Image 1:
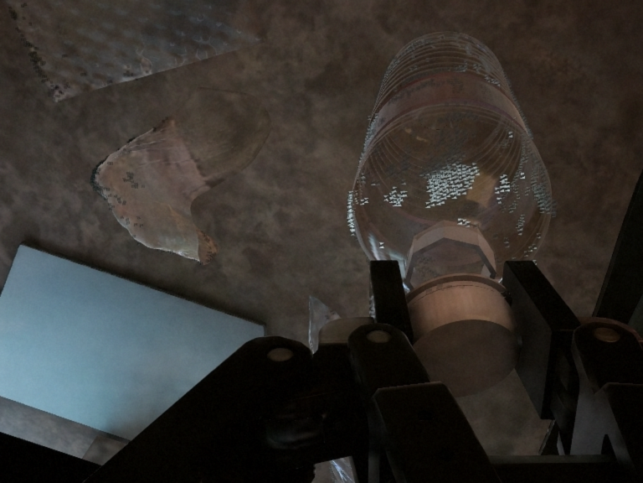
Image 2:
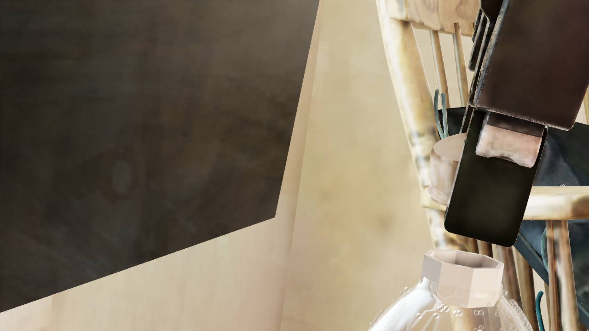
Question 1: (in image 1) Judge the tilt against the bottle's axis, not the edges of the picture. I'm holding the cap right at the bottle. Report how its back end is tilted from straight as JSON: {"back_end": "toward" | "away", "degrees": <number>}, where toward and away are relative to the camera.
{"back_end": "away", "degrees": 12.3}
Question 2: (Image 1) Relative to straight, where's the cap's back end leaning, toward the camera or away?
It's leaning away from the camera.
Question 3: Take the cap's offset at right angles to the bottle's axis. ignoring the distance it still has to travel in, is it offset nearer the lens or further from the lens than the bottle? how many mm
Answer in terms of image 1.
nearer the lens, 0.8 mm
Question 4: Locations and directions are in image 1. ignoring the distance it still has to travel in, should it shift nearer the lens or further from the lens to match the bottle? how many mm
further from the lens, 0.8 mm
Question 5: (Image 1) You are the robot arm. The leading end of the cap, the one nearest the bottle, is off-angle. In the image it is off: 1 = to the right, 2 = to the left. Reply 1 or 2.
2
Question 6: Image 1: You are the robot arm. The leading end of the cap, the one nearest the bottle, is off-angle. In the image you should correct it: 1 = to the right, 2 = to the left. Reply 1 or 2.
1
